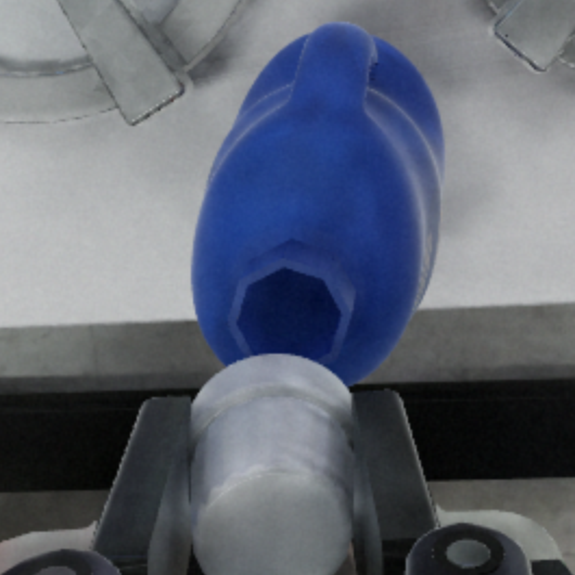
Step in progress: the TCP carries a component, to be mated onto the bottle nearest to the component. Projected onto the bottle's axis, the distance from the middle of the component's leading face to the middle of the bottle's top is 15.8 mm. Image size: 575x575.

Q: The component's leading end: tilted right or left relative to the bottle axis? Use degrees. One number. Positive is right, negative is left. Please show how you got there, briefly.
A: Leading end at (273, 431)
20 mm back along its center line: (272, 519)
If it were straight, that would be at (251, 508)
The difference has a component of 23.4 px right
At about 8.19 px/mm, that's 23.4 / 8.19 = 2.9 mm
Its rear end leans asin(2.9 / 20) = 8° that way, so its leading end points left
=> -8

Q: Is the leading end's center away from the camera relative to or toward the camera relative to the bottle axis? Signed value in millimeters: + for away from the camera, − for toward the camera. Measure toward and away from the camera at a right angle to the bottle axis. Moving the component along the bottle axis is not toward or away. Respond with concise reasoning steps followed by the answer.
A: Leading end at (273, 431), bottle at (289, 319)
Gap along the axis ≈ 15.8 mm
Pushed straight on, it lands at (286, 385)
Its miss has a component of 63.5 px away from the camera
Scale that way ≈ 6.08 px/mm
Offset = 63.5 / 6.08 = 10.4 mm
=> 10.4
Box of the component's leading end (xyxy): [185, 351, 359, 509]
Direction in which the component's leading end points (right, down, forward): [-0.11, -0.21, 0.97]
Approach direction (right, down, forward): [0.01, -0.13, 0.99]
